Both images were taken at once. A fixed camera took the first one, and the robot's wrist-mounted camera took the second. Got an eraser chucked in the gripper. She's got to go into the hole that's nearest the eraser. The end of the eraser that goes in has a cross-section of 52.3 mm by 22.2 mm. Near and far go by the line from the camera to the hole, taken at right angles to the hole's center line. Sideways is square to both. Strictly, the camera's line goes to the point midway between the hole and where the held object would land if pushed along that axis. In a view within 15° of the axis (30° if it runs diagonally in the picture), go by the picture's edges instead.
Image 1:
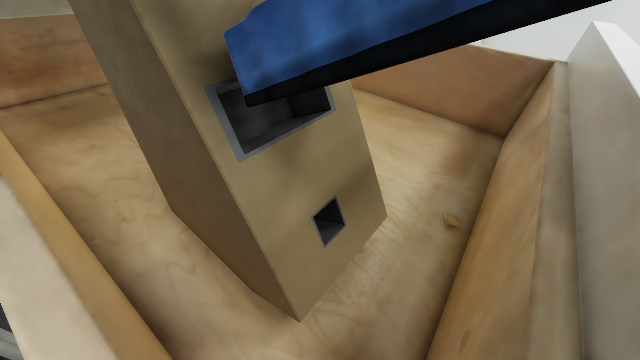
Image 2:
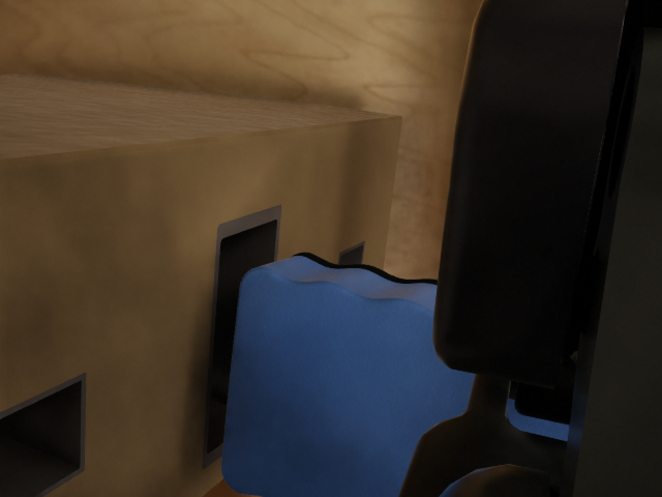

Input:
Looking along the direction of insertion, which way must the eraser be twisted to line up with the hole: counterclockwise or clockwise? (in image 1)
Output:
counterclockwise
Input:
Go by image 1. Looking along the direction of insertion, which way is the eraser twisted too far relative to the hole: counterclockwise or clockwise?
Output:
clockwise
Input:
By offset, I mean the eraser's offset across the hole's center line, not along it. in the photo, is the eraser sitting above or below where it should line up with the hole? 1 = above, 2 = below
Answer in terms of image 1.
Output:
1
